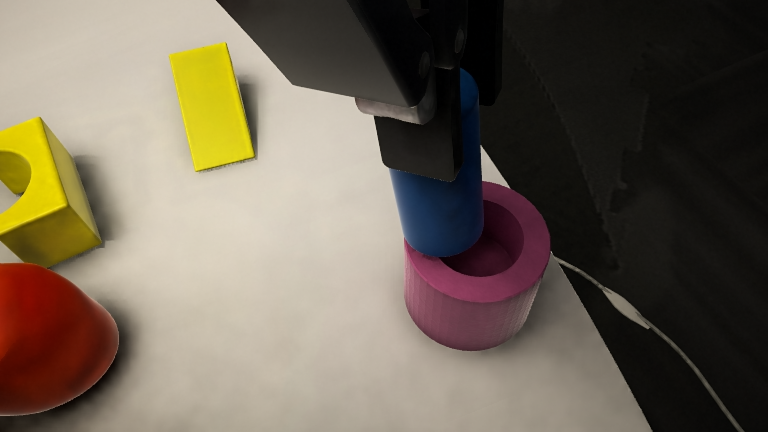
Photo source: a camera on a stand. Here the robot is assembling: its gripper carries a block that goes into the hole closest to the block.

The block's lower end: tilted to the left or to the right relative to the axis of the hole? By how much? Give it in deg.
right, 8 deg
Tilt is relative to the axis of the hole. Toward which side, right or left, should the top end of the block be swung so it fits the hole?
right
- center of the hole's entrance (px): (477, 236)
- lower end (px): (442, 224)
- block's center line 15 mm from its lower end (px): (439, 197)
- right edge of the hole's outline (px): (524, 242)
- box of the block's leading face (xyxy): [402, 194, 483, 258]
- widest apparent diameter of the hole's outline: 94 px
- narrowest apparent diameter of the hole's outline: 77 px
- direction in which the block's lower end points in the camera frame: [0.15, 0.63, 0.77]
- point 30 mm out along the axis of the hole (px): (486, 184)
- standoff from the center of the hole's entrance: 3 mm
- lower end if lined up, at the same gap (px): (478, 231)
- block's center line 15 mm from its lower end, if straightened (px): (445, 199)
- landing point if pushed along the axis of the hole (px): (442, 230)
